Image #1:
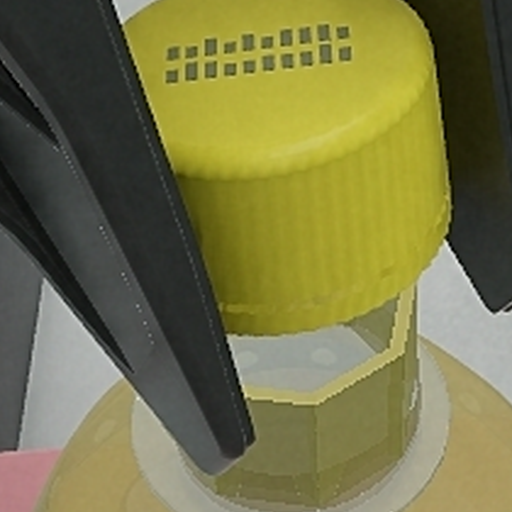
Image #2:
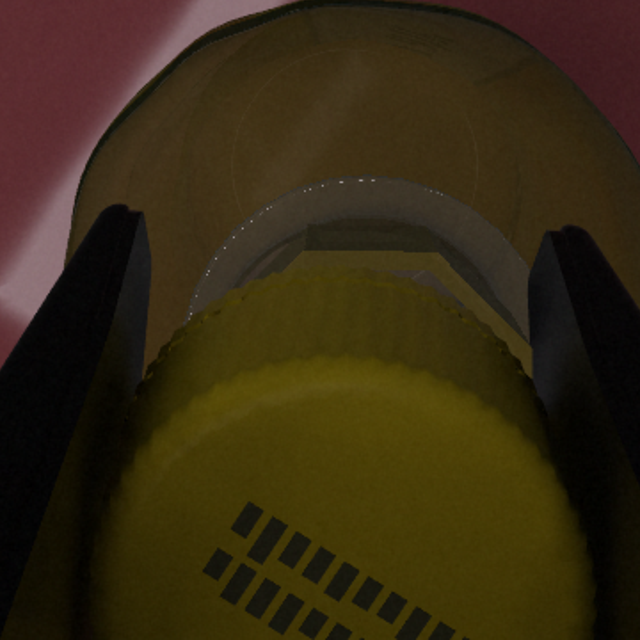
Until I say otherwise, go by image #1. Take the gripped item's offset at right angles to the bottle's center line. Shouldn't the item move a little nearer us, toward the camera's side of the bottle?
Yes

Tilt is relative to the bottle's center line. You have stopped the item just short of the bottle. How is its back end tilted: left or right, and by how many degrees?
Left, 5°

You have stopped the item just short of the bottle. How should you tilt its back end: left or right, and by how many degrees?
Right, 5°

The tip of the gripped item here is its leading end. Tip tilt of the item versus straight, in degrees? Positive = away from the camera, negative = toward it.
-6°
